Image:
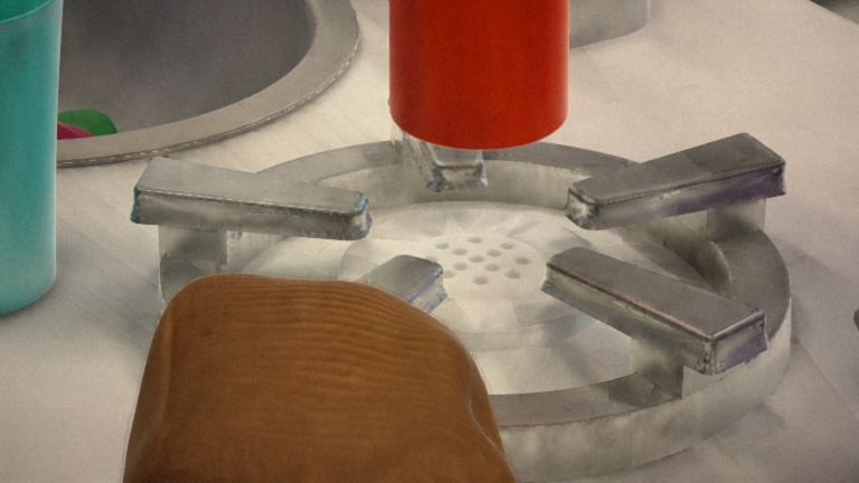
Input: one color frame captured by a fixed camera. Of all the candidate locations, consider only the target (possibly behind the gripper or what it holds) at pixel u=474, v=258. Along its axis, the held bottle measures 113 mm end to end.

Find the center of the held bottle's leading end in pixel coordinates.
(479, 114)

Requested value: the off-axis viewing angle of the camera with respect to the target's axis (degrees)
63 degrees

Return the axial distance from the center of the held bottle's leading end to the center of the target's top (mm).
35.8 mm

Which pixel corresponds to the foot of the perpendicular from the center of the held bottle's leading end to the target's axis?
(478, 100)

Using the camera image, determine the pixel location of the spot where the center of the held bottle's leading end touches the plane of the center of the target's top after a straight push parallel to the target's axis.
(474, 274)

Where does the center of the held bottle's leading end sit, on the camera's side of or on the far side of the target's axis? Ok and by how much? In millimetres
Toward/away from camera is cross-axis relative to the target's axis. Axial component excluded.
Camera's side, 6.9 mm

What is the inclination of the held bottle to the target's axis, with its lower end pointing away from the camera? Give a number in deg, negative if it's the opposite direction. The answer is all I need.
1

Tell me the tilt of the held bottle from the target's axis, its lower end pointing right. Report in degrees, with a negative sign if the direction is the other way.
1

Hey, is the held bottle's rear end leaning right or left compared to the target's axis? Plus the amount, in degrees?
Left, 1 degree
